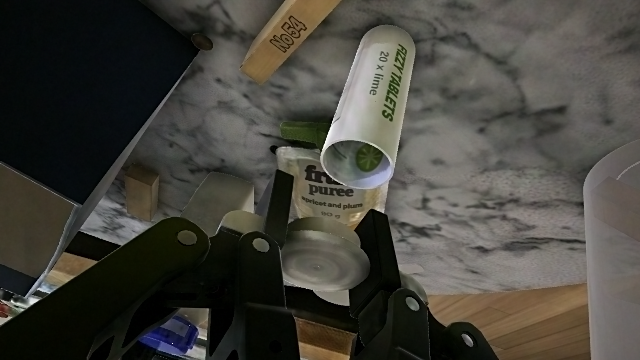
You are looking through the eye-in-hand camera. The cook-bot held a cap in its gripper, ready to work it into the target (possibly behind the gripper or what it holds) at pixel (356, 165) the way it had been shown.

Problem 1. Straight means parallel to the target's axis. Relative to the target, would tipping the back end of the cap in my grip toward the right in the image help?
No
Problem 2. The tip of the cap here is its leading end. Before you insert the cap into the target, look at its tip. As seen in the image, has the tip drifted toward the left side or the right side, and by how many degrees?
The left side, 5.5 degrees
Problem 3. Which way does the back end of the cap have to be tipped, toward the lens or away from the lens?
Away from the lens
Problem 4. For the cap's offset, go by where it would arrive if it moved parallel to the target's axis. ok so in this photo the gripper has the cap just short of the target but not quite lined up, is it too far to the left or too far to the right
too far to the left
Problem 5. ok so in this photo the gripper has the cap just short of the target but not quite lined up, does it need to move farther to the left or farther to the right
farther to the right
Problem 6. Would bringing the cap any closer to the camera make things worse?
No
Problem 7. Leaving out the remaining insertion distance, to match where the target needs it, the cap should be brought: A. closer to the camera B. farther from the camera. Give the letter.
A
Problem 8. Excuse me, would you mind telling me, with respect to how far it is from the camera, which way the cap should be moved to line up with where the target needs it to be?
Nearer the camera
